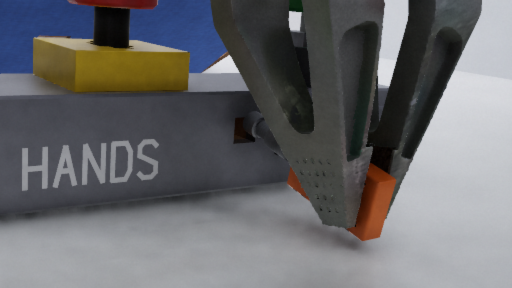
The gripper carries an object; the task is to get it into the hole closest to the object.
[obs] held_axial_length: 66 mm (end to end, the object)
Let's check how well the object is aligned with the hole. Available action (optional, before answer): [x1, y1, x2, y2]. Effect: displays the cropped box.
[190, 80, 290, 180]
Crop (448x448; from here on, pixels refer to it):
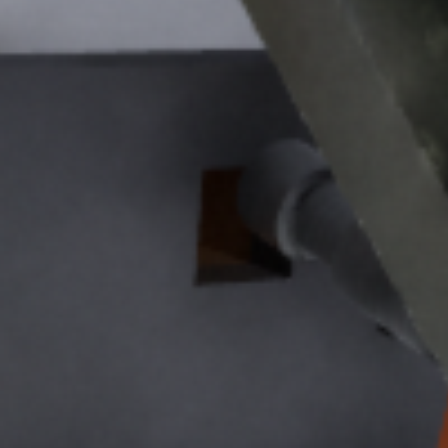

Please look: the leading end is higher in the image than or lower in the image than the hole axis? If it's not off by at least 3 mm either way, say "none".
higher

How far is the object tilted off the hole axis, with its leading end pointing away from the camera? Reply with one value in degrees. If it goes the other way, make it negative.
-5

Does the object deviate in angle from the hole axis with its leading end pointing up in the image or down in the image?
up

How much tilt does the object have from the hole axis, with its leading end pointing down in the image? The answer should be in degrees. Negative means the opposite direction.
-11
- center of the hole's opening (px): [247, 224]
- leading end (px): [274, 183]
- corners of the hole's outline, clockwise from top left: [202, 169], [300, 164], [291, 278], [193, 286]
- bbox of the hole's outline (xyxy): [193, 164, 300, 286]
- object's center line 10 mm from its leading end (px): [347, 235]
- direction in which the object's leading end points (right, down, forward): [-0.56, -0.41, 0.72]
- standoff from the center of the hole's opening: 3.7 mm
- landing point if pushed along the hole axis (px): [247, 174]
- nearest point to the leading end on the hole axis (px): [273, 234]
